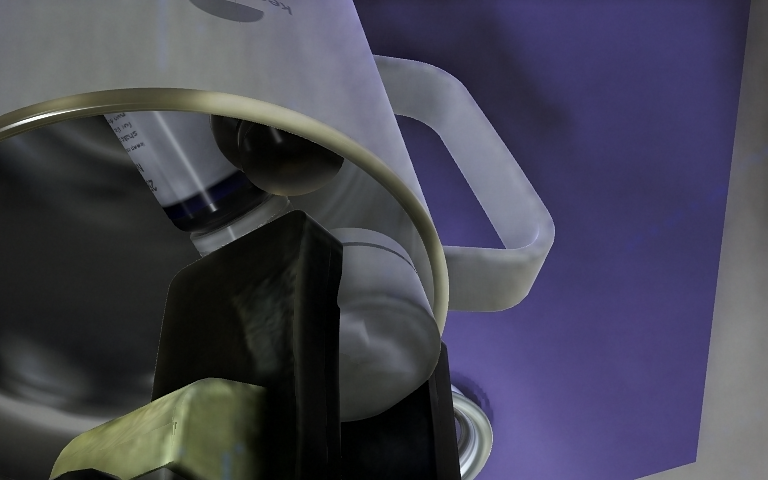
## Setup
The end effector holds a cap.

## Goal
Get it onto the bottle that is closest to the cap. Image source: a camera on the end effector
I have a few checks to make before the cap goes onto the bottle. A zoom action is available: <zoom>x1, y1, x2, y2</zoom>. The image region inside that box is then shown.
<zoom>130, 10, 550, 430</zoom>
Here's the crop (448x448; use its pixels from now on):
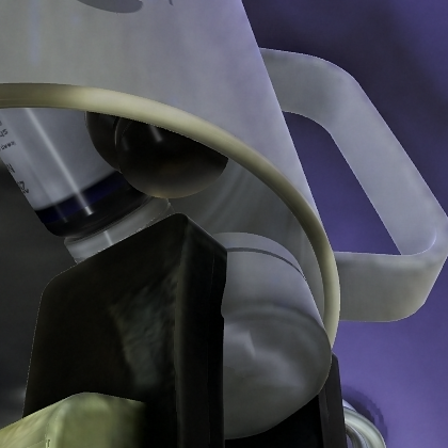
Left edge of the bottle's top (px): (118, 165)
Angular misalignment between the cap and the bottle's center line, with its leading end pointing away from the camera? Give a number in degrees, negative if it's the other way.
3
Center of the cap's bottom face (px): (219, 300)
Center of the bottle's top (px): (174, 154)
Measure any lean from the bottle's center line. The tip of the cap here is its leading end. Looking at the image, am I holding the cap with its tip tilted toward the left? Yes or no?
Yes
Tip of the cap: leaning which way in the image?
Left
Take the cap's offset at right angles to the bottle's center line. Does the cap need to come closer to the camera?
Yes.
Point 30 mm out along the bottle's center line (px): (204, 303)
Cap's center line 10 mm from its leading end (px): (237, 357)
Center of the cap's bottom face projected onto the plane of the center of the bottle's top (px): (189, 161)
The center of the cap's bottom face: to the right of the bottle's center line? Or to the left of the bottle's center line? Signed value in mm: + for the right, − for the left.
2
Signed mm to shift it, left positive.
2 mm
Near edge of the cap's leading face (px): (205, 233)
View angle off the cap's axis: 43 degrees
